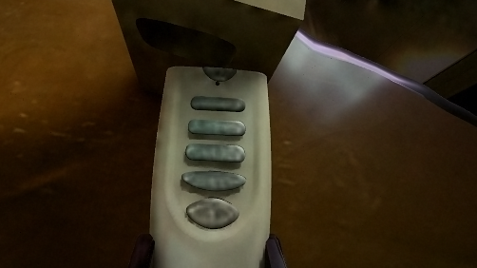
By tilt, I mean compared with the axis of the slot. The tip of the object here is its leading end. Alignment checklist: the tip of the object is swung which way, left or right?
left
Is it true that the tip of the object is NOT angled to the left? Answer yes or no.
no
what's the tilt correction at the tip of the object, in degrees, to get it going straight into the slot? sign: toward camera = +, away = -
-8°
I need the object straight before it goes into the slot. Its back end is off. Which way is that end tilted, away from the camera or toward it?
Away from the camera.
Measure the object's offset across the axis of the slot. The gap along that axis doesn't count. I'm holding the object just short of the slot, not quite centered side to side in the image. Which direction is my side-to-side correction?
Leftward.
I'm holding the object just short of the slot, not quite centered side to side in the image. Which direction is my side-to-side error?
Rightward.
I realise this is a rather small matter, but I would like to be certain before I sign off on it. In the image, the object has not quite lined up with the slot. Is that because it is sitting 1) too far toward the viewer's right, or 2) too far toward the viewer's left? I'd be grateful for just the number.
1
